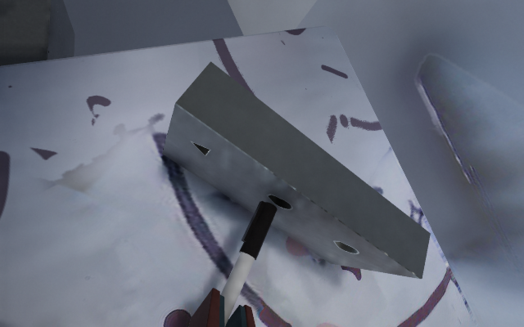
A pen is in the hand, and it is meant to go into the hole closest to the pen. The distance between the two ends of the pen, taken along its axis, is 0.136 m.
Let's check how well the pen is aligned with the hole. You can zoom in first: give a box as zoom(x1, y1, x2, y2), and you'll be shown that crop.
zoom(230, 180, 330, 280)
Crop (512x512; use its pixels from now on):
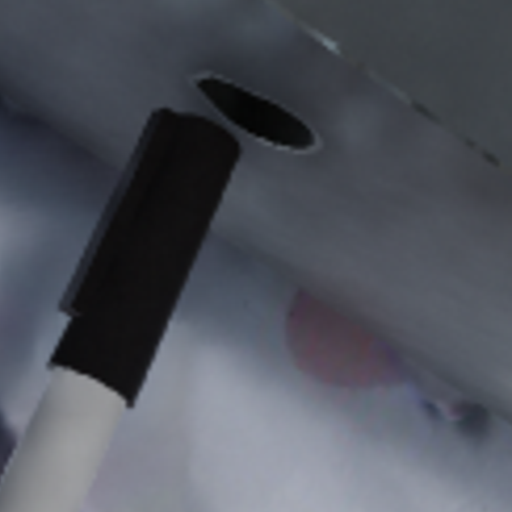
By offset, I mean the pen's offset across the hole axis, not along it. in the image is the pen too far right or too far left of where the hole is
too far left
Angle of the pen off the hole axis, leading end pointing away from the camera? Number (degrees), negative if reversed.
4
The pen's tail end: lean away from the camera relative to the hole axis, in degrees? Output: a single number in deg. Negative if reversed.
-4
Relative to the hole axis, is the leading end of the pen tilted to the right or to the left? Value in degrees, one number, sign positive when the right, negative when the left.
-2
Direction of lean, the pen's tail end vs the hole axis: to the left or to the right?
right
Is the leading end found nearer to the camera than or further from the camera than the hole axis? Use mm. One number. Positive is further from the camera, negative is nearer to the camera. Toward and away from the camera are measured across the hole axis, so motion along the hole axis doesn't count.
-2.2
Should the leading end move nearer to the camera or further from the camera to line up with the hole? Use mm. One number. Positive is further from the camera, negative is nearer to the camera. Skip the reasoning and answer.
2.2
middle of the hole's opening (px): (254, 114)
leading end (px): (200, 127)
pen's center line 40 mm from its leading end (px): (59, 433)
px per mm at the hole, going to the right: 7.9
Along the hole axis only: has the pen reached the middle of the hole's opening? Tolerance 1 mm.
no
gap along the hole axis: 5.5 mm
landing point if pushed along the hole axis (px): (219, 90)
